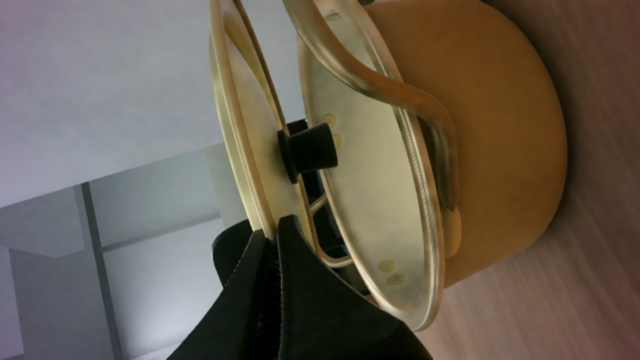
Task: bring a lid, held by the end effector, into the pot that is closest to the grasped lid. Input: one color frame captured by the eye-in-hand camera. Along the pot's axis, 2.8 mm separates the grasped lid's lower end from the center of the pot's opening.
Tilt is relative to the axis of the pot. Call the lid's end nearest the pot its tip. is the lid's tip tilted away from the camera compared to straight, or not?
no

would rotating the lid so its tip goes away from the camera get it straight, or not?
yes

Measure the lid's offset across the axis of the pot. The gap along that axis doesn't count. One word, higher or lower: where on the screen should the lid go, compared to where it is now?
lower

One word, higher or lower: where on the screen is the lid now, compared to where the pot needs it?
higher

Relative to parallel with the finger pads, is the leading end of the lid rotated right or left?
Right

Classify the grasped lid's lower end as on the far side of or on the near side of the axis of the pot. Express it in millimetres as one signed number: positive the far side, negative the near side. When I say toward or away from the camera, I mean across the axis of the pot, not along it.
-1.2

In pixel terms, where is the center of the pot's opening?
(346, 163)

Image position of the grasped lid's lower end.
(335, 142)

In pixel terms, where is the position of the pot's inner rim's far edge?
(319, 168)

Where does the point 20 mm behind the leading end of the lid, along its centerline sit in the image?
(296, 153)

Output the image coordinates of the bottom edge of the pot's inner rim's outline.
(386, 306)

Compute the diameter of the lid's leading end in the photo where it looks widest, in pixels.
44

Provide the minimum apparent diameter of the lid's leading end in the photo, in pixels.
2

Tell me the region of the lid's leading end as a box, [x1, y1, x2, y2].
[329, 121, 341, 163]

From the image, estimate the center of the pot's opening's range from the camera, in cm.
19.5 cm

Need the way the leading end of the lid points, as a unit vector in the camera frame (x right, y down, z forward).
[0.96, -0.27, -0.03]

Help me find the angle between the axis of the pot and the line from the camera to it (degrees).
76.0

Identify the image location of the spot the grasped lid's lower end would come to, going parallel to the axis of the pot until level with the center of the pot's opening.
(340, 141)

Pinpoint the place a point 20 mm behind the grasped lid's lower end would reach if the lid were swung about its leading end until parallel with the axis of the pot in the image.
(296, 153)
